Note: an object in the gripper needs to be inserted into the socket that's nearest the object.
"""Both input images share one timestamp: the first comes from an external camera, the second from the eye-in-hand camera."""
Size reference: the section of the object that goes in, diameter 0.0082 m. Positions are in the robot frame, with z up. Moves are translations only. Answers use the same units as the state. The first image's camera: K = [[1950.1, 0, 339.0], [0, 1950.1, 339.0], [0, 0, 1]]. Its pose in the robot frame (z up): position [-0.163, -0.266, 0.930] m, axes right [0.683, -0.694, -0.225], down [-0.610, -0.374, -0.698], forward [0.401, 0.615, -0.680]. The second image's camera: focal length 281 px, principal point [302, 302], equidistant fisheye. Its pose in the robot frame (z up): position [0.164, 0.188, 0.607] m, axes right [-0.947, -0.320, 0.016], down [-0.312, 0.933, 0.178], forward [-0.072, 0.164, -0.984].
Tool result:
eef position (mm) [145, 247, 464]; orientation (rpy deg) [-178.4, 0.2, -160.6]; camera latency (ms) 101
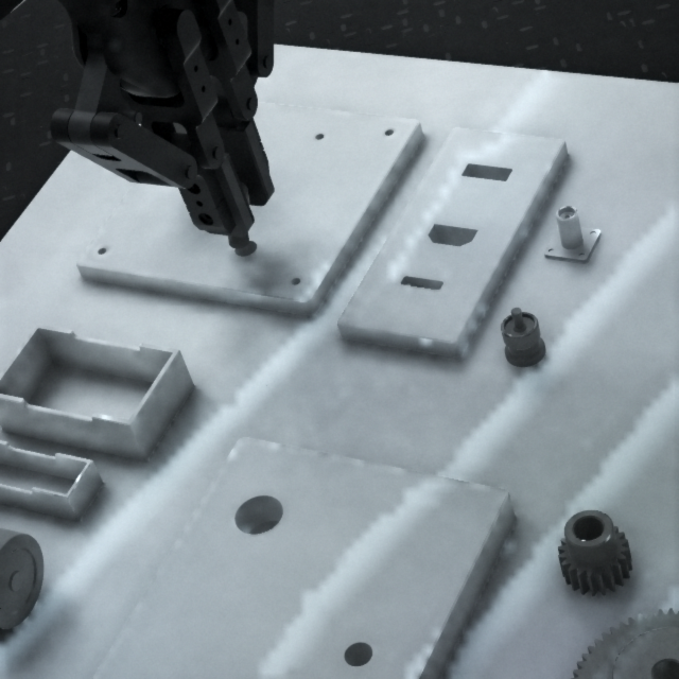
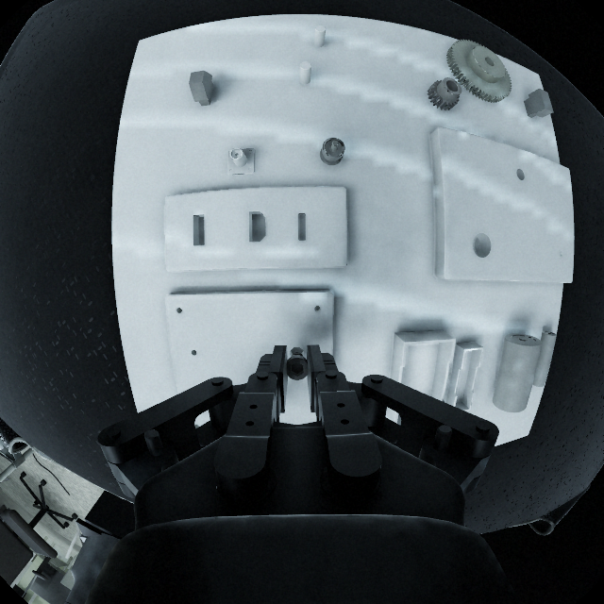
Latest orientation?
[-178.4, 0.2, -160.6]
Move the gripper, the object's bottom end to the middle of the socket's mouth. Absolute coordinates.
[146, 245, 461]
